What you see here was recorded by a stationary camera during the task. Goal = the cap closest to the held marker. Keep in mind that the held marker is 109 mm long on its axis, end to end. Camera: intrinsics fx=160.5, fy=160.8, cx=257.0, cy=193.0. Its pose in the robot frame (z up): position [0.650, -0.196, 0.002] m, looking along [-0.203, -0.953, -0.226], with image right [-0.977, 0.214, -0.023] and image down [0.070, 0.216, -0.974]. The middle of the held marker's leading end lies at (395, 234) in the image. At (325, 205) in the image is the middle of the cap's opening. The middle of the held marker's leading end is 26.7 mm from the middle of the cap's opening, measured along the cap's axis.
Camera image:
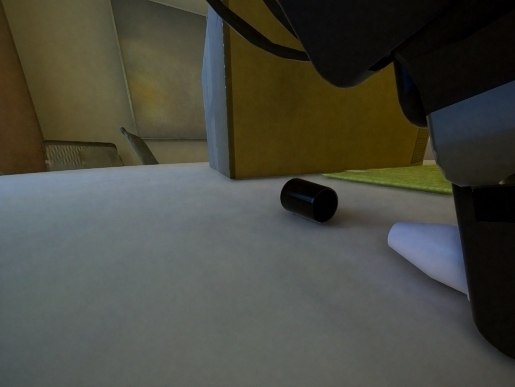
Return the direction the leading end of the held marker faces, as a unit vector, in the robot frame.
[0.21, -0.98, -0.01]
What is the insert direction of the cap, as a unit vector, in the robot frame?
[0.21, -0.98, 0.00]
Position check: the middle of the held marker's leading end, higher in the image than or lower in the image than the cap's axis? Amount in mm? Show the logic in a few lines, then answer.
Leading end at (395, 234), cap at (325, 205)
Gap along the axis ≈ 26.7 mm
Pushed straight in, it lands at (326, 209)
Its miss has a component of 3.3 px toward the bottom of the picture
Scale that way ≈ 2.23 px/mm
Offset = 3.3 / 2.23 = 1.5 mm
=> Lower, 1.5 mm
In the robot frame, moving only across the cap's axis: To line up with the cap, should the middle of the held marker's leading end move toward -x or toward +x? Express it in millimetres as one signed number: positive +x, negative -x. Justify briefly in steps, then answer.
Move toward the bottom of the picture ≈ -1.5 mm, along [0.38, 0.08, -0.92]
Move further from the camera ≈ -1.4 mm, along [-0.90, -0.19, -0.39]
x: -1.5 × 0.38 + -1.4 × -0.9 = 0.7 mm
=> 0.7
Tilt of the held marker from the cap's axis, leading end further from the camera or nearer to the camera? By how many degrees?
0°
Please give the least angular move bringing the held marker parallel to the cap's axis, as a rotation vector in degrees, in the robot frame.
[-1, 0, 0]
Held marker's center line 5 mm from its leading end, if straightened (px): (416, 242)
